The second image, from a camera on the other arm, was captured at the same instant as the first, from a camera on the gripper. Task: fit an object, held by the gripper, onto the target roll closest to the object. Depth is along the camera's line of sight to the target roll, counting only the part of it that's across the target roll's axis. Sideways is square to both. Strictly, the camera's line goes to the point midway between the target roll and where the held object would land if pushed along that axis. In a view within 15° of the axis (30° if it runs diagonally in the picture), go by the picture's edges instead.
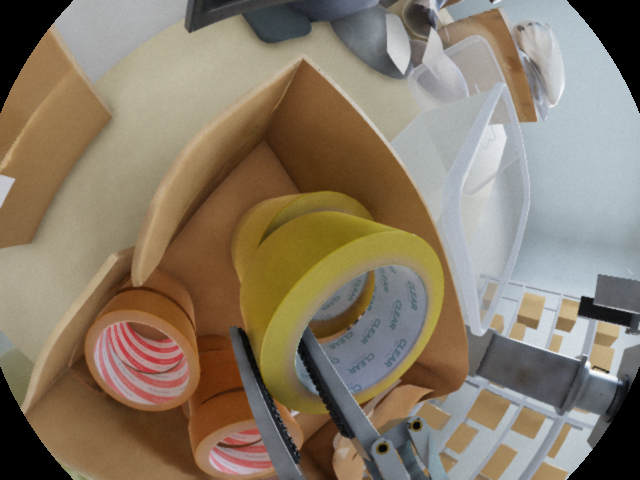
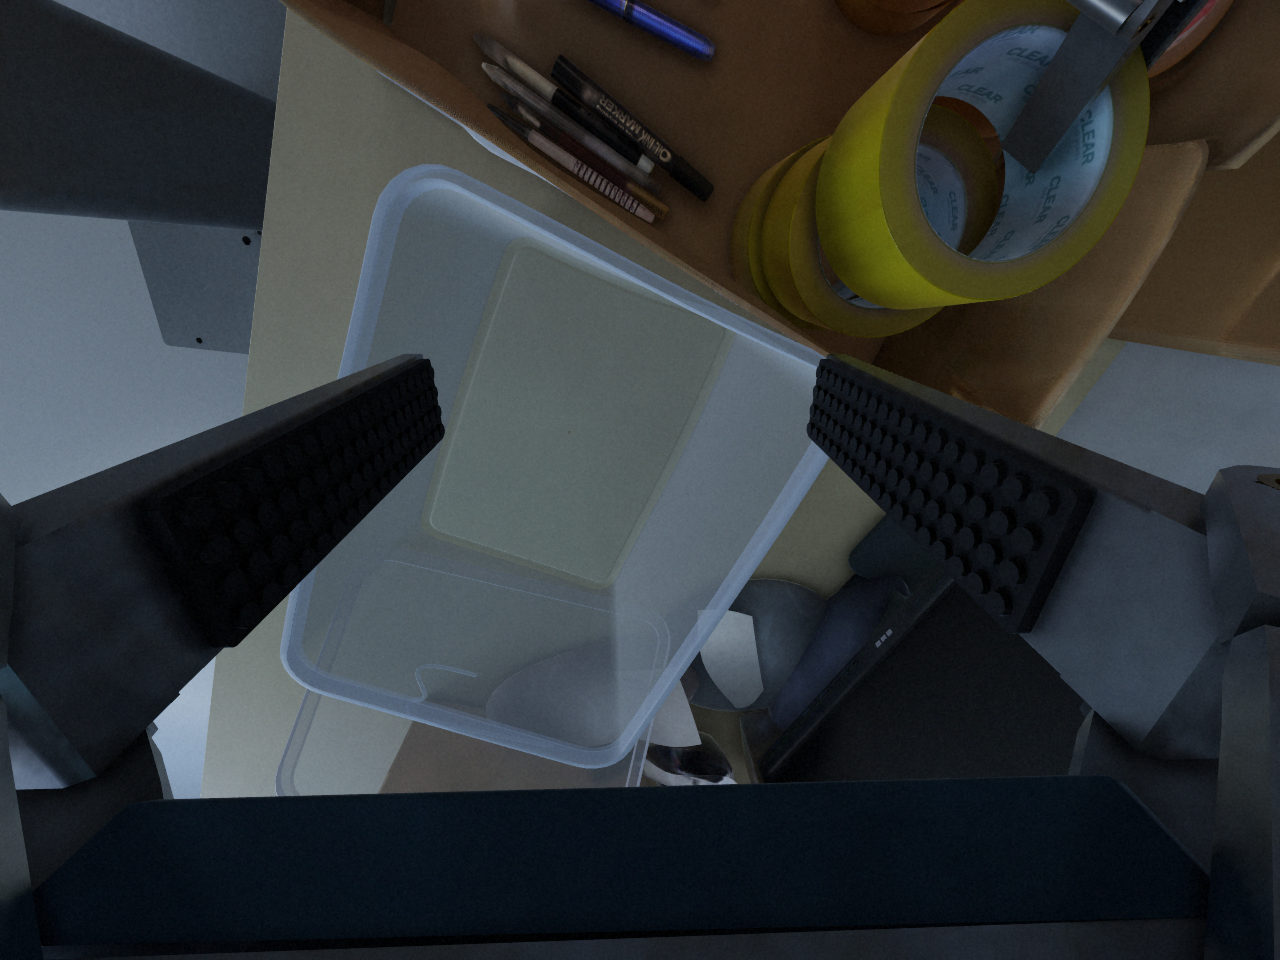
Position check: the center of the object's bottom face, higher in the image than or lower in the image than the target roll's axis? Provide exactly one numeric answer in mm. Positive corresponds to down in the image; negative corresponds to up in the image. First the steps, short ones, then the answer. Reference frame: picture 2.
Leading end at (920, 194), target roll at (891, 231)
Gap along the axis ≈ 10.5 mm
Pushed straight on, it lands at (909, 197)
Its miss has a component of 31.6 px up in the image
Scale that way ≈ 2.0 px/mm
Offset = 31.6 / 2.0 = 15.8 mm
Final answer: -15.8

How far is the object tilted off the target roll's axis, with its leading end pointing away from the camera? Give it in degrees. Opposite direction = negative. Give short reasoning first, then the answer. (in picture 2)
If it were straight, the object would be seen about 30° from end-on
It's seen about 35° from end-on
Its back end leans 35 - 30 = 5° away from the camera, so its leading end points toward the camera
Final answer: -5

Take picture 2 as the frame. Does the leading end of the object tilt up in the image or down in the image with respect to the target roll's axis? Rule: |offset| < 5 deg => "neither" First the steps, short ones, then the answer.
Leading end at (920, 194)
50 mm back along its center line: (994, 160)
If it were straight, that would be at (985, 180)
The difference has a component of 19.5 px up in the image
At about 2.69 px/mm, that's 19.5 / 2.69 = 7.2 mm
Its back end leans asin(7.2 / 50) = 8° that way, so its leading end points down in the image
Final answer: down

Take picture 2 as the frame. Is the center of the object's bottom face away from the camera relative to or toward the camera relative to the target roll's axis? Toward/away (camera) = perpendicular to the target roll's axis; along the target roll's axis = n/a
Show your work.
Picture 2: leading end at (920, 194), target roll at (891, 231)
Picture 1: leading end at (322, 293), target roll at (329, 270)
Let g be the gap along the axis, d the offset away from picture 2's camera, and s the offset downward in picture 2
s ≈ -15.8 mm
In picture 2 it looks 11.9 mm out along the axis: 0.46 g + 0.89 d + 0.05 s = 11.9
In picture 1 it looks 1.7 mm out along the axis: 0.59 g - 0.79 d - 0.15 s = 1.7
Solving: g = 10.6 mm, d = 8.8 mm
Final answer: away
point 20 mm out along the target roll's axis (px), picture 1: (344, 276)
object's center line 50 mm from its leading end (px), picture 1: (361, 330)
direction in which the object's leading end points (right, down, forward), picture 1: [-0.42, -0.24, 0.87]
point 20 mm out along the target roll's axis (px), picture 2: (911, 229)
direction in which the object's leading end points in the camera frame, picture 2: [-0.08, -0.28, 0.96]
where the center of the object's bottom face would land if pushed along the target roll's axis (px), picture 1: (314, 288)
